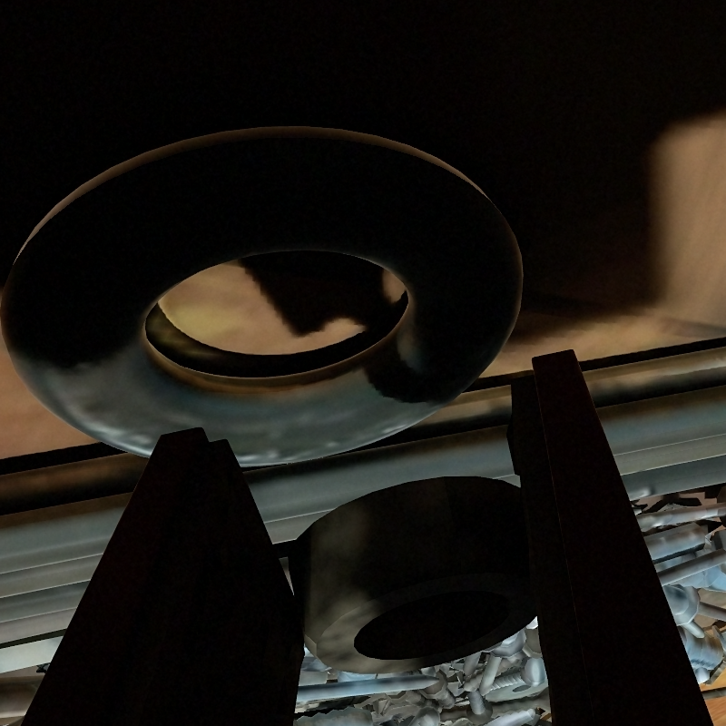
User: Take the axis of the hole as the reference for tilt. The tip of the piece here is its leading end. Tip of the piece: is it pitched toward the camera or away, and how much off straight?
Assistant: Away, 2°
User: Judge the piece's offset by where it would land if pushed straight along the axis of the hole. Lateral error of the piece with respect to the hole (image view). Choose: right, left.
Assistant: Right
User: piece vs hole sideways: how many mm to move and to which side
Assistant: 9 mm, left
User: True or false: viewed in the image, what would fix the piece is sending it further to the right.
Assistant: False
